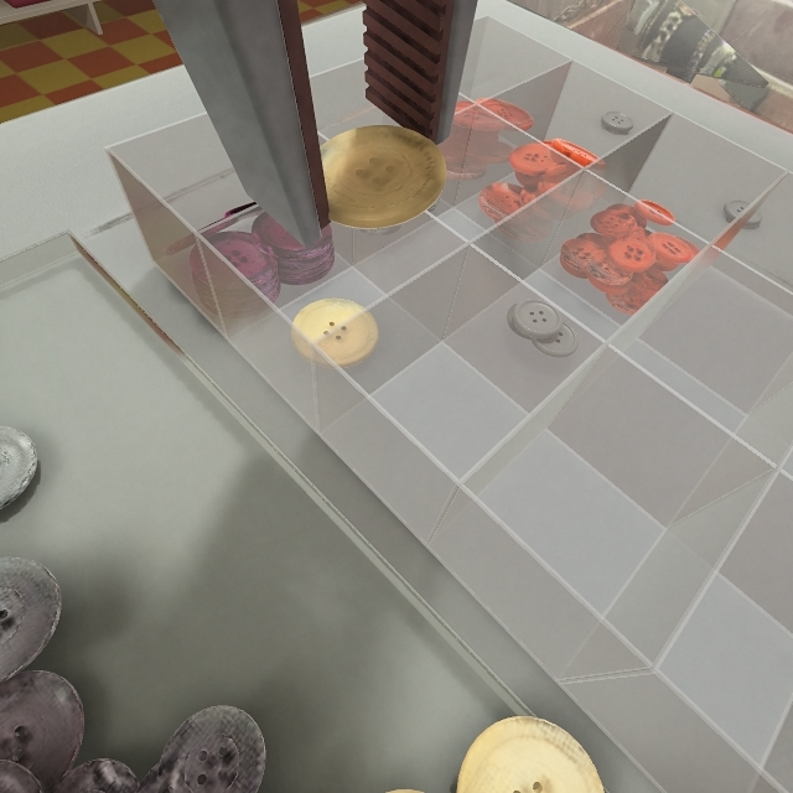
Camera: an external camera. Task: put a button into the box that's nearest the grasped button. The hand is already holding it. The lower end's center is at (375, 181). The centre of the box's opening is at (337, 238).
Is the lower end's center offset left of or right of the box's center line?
Right
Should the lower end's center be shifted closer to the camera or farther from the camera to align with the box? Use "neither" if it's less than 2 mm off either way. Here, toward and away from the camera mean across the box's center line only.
Farther
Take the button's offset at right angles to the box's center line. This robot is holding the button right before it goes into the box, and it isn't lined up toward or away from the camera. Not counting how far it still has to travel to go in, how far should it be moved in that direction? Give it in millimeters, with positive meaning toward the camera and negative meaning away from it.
-13.9 mm
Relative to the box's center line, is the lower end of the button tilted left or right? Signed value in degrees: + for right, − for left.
9
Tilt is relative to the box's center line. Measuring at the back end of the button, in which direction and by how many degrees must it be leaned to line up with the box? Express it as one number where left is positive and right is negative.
-9°
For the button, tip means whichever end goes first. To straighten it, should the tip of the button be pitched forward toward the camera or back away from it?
The tip should be pitched forward toward the camera.
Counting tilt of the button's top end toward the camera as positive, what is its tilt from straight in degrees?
4°
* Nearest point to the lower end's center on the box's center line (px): (336, 140)
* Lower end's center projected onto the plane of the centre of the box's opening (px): (369, 276)
